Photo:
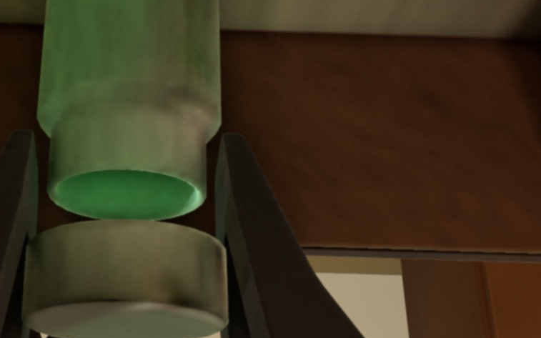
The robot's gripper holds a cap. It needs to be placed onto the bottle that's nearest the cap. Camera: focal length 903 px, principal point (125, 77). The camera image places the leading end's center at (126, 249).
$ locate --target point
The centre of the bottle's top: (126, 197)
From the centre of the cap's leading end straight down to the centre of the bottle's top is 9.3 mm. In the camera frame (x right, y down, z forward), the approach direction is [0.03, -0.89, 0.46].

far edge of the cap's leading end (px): (125, 276)
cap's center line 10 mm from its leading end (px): (124, 318)
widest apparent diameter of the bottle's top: 160 px
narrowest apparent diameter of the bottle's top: 55 px
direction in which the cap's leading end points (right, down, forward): [0.02, -0.89, 0.46]
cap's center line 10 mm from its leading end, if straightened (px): (124, 318)
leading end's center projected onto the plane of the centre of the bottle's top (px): (127, 190)
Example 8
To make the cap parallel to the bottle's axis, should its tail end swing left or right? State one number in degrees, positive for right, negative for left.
-1
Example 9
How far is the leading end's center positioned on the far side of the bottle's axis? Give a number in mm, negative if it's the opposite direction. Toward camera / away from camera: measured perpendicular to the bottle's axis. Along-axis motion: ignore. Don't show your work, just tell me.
-2.9
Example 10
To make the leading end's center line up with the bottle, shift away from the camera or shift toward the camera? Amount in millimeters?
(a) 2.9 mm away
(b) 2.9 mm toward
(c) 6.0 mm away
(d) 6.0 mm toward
a
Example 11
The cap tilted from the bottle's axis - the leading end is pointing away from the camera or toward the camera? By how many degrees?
0°
